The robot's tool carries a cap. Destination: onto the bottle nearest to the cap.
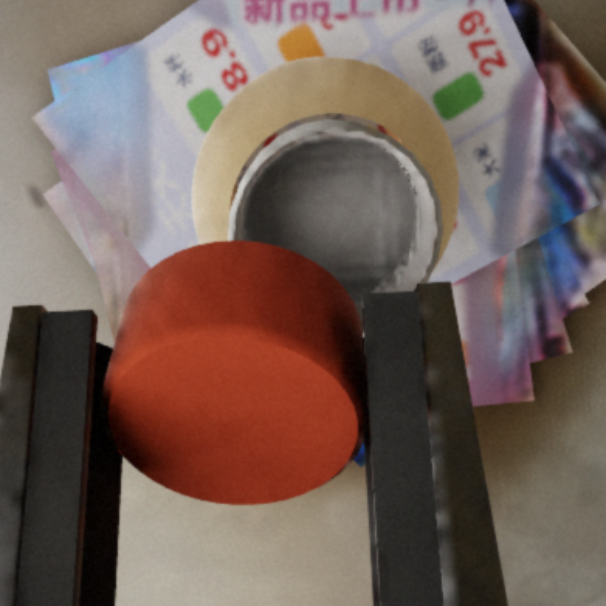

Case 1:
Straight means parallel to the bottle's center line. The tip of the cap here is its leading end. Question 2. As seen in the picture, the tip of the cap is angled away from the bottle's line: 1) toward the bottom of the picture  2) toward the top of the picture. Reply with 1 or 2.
2
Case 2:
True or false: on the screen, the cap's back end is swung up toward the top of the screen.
False
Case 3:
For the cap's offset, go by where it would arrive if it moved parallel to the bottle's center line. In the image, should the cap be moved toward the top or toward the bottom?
Top
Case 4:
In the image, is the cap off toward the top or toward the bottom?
Bottom
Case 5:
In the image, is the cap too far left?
Yes
